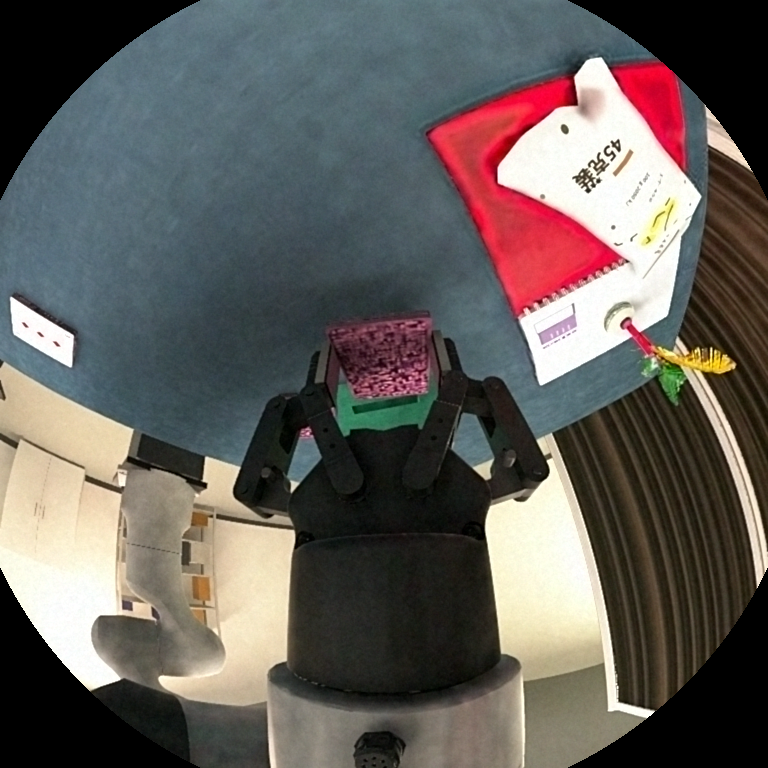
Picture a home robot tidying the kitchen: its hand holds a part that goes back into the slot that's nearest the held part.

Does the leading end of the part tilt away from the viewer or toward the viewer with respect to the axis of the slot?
away
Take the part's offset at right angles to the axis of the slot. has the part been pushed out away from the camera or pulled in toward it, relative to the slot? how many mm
pulled in toward the camera, 10.2 mm
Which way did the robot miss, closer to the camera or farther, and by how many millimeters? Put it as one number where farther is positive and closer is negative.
-10.2 mm
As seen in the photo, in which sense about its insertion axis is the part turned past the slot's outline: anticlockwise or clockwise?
clockwise
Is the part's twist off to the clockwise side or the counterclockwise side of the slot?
clockwise
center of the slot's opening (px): (385, 404)
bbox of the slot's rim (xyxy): [351, 393, 419, 414]
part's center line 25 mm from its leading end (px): (388, 377)
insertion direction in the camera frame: [0.11, 0.57, 0.82]
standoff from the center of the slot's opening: 31.9 mm
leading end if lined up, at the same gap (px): (381, 384)
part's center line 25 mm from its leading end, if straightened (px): (387, 374)
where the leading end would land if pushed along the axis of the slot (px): (394, 412)
